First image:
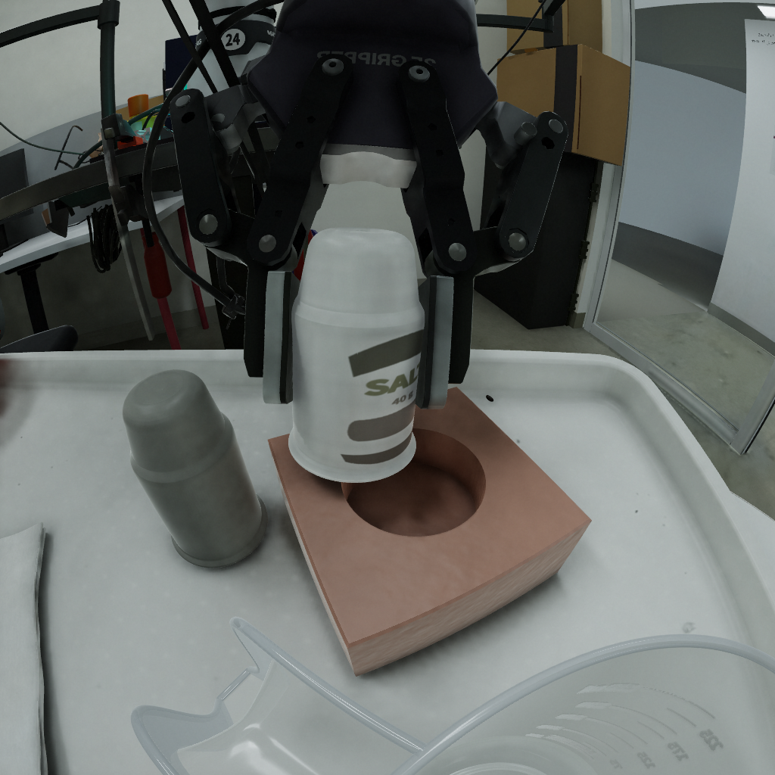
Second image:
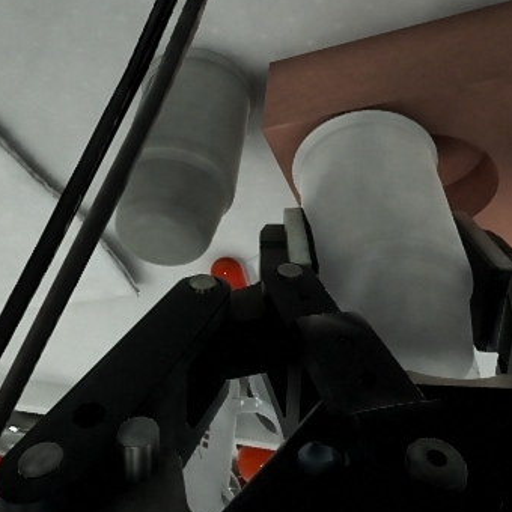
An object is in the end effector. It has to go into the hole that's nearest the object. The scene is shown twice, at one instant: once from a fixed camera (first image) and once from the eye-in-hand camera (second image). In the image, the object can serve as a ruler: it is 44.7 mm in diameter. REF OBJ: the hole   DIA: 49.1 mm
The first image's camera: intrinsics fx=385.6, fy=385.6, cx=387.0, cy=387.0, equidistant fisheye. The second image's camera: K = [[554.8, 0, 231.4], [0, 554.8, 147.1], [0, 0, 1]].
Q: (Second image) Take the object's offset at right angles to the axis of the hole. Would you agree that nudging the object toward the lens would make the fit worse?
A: Yes

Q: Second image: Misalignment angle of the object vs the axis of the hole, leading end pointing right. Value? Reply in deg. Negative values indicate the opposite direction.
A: -5.8

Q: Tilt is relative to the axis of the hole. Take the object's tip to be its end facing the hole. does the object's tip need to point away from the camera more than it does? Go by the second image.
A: no

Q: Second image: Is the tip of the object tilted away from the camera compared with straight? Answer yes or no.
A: yes
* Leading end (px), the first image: [352, 444]
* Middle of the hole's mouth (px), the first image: [414, 475]
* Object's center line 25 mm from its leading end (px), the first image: [354, 380]
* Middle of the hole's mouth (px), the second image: [419, 187]
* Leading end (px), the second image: [362, 165]
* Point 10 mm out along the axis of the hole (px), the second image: [422, 211]
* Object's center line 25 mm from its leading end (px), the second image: [374, 222]
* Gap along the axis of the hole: 4 mm
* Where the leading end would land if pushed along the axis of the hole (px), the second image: [362, 156]
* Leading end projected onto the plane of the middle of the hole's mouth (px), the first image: [352, 451]

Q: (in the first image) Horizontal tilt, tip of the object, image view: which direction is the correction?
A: Right

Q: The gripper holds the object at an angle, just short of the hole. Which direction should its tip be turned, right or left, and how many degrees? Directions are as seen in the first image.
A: Right, 3.9 degrees
